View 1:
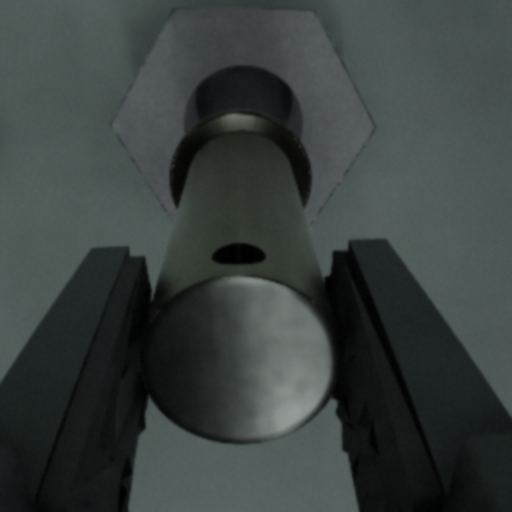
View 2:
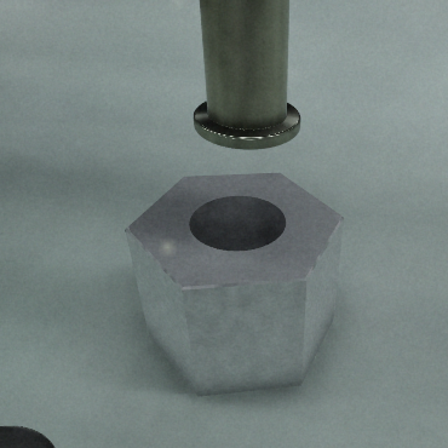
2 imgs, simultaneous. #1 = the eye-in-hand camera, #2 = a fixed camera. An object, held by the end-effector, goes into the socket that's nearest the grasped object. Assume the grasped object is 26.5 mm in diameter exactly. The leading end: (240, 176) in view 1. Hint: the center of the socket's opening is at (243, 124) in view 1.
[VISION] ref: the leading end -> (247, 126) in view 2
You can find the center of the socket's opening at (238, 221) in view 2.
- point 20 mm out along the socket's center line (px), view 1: (242, 142)
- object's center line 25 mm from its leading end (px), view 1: (240, 222)
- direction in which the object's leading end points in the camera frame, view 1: [0.02, -0.45, 0.89]
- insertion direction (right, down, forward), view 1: [0.03, -0.45, 0.89]
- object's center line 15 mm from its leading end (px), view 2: (246, 65)
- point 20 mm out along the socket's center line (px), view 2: (234, 159)
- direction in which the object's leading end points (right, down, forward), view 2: [-0.07, 0.75, 0.66]
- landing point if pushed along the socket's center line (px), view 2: (251, 225)
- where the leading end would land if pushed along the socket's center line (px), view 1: (241, 141)
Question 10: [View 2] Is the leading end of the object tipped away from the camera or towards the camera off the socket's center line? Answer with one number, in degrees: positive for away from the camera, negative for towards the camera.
0
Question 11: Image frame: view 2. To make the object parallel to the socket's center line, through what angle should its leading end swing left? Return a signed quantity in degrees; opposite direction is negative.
-1
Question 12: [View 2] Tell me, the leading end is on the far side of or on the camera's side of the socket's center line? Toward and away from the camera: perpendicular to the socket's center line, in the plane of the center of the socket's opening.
camera's side
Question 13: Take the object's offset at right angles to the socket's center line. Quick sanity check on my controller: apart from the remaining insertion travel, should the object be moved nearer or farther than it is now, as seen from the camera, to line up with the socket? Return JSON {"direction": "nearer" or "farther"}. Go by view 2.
{"direction": "farther"}
